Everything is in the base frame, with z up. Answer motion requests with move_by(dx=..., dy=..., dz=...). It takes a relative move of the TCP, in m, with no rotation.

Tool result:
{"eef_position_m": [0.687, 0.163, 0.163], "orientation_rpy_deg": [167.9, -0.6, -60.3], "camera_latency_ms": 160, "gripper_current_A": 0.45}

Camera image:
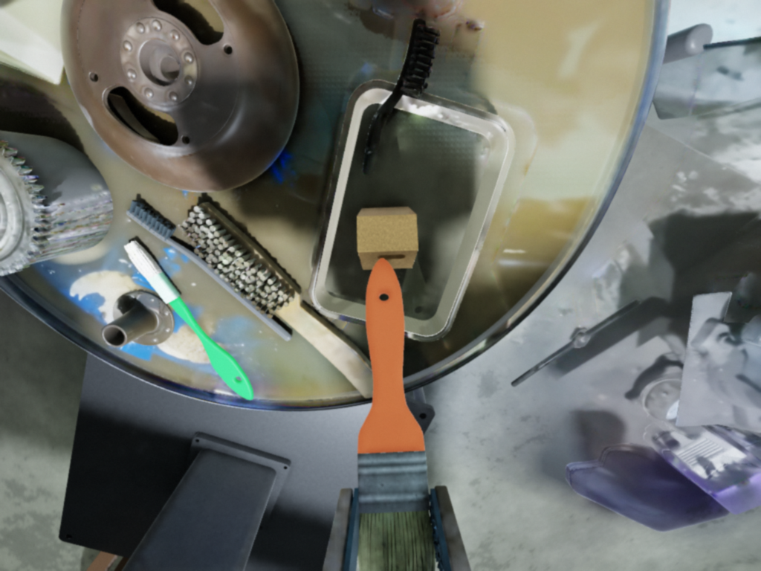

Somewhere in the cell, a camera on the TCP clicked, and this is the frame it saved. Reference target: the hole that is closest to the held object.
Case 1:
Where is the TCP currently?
[0.687, 0.163, 0.163]
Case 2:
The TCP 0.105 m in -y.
move_by(dx=0.000, dy=-0.105, dz=0.000)
